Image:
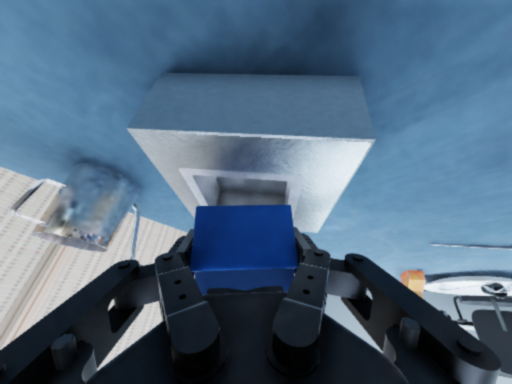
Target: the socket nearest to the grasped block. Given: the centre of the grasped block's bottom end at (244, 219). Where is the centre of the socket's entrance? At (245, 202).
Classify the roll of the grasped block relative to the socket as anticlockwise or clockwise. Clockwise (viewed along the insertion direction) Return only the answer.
Clockwise
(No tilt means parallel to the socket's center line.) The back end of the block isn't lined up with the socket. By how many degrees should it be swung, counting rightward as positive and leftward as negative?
-9°
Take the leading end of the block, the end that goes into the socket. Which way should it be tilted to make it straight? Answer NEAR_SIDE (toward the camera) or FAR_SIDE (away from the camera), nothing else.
FAR_SIDE
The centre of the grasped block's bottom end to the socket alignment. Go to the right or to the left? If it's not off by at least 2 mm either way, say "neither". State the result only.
neither
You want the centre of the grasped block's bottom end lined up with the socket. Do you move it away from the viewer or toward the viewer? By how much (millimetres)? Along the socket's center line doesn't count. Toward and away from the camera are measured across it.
13.2 mm toward
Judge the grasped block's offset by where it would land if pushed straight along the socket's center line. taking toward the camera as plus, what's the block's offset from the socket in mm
-13.2 mm
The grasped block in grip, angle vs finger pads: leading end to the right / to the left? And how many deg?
0°
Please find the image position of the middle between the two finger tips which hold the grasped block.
(244, 240)
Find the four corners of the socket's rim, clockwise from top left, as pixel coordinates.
(191, 174), (291, 181), (284, 222), (213, 215)
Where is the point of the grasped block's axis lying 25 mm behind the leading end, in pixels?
(244, 252)
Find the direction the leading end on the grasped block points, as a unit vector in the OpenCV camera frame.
[-0.04, -0.90, 0.43]
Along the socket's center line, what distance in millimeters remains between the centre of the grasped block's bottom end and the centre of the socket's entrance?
9.0 mm
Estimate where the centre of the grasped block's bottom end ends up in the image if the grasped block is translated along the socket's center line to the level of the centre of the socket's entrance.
(245, 209)
